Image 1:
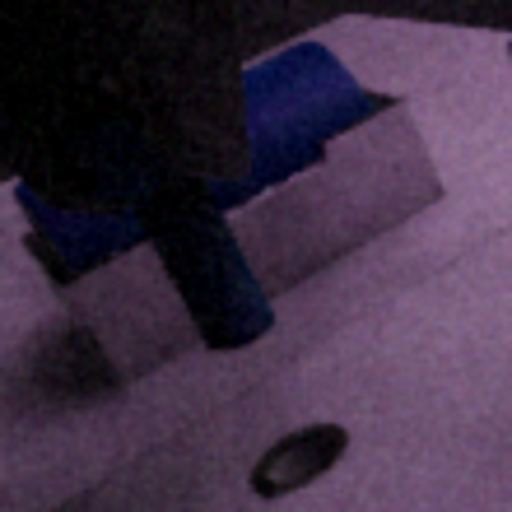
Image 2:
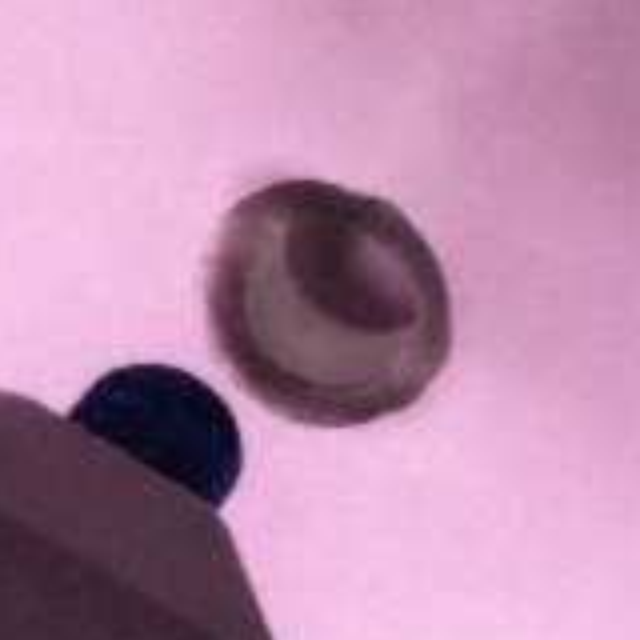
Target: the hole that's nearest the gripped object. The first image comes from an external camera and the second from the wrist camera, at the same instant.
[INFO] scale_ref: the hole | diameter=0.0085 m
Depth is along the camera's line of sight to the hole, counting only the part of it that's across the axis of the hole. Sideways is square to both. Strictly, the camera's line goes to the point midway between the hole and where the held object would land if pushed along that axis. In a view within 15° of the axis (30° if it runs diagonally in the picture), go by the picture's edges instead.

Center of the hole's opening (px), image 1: (298, 457)
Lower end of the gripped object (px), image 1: (242, 332)
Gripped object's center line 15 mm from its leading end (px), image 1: (179, 214)
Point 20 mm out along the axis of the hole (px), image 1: (220, 321)
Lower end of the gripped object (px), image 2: (158, 442)
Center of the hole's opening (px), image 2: (328, 307)
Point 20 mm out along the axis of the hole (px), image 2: (226, 446)
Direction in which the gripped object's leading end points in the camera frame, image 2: [0.35, -0.35, 0.87]
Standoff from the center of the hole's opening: 19 mm
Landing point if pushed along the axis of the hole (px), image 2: (260, 312)
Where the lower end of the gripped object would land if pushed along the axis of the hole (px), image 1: (316, 462)
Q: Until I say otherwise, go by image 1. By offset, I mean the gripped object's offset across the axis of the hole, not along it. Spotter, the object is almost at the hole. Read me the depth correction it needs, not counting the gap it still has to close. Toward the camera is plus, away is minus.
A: -3 mm
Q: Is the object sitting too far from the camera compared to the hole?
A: No
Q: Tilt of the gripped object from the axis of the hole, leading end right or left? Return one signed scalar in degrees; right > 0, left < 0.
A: -1.2
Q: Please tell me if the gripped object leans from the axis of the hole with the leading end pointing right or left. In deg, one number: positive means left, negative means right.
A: 1.2
